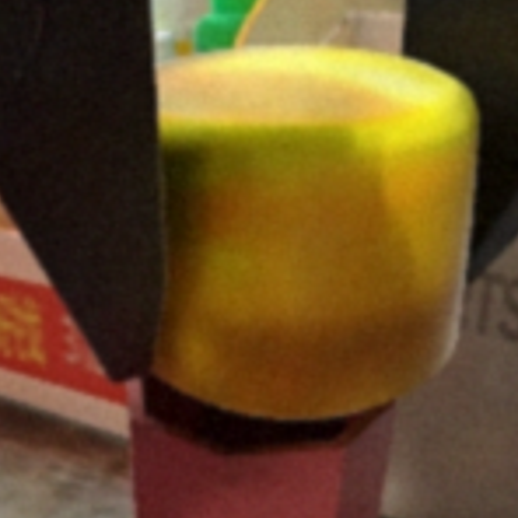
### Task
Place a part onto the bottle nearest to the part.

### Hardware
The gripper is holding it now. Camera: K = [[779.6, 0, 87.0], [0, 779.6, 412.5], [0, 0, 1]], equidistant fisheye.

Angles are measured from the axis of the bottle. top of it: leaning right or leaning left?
left
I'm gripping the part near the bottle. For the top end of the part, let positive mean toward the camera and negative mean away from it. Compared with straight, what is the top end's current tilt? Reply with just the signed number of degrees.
9
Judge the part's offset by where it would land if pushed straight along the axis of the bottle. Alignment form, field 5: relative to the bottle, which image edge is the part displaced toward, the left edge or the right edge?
Right edge
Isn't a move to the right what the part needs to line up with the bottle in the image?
No
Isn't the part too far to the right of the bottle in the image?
Yes
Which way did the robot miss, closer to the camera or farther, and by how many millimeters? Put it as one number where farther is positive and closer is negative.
+3.2 mm
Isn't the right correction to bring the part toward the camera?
Yes
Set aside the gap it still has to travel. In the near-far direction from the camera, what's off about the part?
It's too far from the camera.
